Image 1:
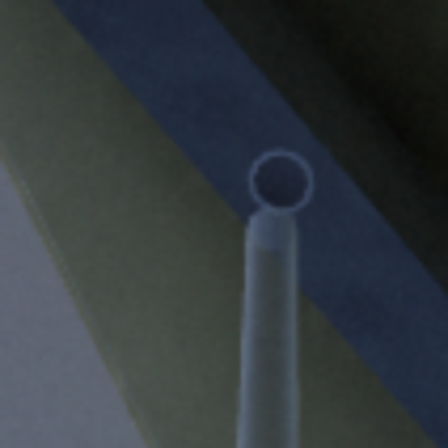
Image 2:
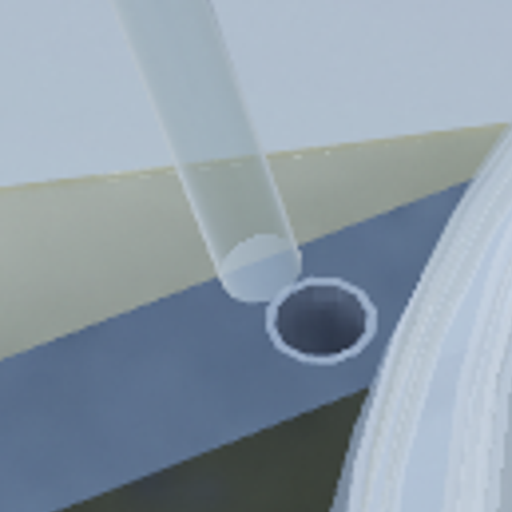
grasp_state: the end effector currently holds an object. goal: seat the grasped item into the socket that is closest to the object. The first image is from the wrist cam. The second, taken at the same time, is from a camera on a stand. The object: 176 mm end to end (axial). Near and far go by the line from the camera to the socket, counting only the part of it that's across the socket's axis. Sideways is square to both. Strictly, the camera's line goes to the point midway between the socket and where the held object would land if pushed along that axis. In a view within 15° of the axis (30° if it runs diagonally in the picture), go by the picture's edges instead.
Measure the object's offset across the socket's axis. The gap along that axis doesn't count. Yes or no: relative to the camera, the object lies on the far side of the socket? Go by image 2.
Yes
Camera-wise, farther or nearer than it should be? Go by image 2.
Farther
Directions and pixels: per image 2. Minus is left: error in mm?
-4 mm
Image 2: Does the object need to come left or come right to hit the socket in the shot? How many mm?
Right, 4 mm
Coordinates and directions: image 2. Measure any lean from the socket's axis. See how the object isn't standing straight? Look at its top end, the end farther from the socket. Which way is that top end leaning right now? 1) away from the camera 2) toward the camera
2
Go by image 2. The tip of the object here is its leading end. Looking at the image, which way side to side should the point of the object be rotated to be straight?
Left
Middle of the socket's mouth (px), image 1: (281, 182)
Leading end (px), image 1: (272, 228)
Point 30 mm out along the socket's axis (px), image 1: (242, 268)
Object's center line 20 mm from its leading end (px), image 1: (270, 315)
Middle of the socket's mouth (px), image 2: (321, 319)
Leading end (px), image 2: (260, 268)
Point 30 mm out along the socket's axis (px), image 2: (320, 28)
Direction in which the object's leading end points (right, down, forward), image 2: [0.23, 0.53, 0.82]
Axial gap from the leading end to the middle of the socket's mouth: 4 mm
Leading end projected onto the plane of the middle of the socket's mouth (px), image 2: (261, 301)
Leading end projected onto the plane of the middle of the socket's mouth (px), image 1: (276, 218)
